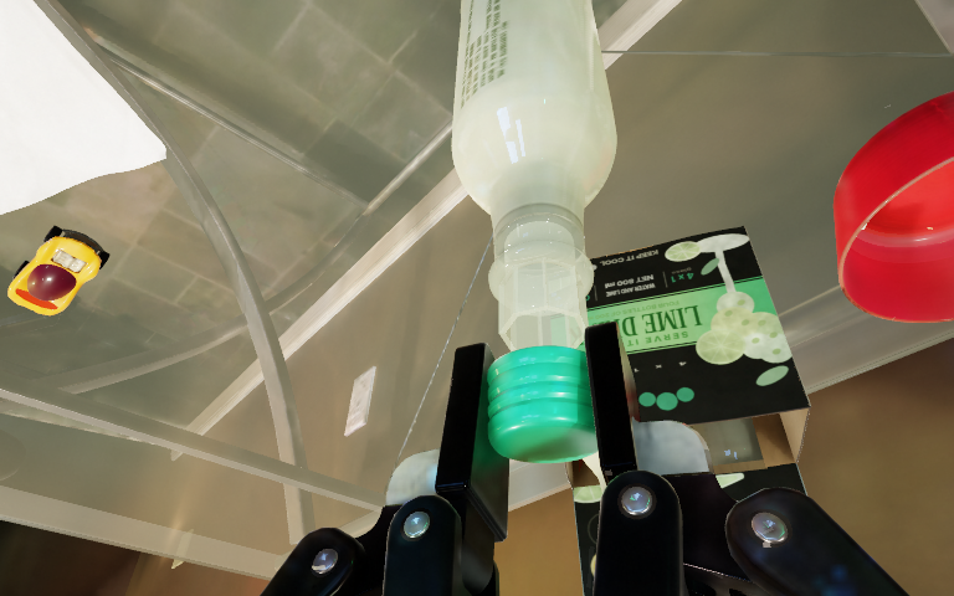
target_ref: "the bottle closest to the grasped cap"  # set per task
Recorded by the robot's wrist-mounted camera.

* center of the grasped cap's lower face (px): [544, 370]
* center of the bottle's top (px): [543, 333]
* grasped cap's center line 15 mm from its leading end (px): [547, 434]
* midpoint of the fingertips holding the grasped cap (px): [545, 362]
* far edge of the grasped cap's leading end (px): [545, 394]
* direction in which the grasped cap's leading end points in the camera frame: [0.00, -0.84, 0.54]
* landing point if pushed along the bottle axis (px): [542, 345]
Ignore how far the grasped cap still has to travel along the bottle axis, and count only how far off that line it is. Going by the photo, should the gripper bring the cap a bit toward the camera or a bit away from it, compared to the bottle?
A bit toward the camera, 4 mm.
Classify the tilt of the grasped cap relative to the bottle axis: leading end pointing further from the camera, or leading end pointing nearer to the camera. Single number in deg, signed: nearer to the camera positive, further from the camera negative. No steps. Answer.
7
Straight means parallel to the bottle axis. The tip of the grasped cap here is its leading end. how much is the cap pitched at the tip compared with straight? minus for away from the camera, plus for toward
+7°
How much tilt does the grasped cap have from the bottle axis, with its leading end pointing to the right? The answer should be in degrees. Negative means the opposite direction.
0
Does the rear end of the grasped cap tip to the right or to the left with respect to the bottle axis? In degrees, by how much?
0°
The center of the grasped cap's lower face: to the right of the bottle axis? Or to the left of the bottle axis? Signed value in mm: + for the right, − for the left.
0
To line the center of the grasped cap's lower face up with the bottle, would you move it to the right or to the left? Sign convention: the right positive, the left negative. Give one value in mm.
0
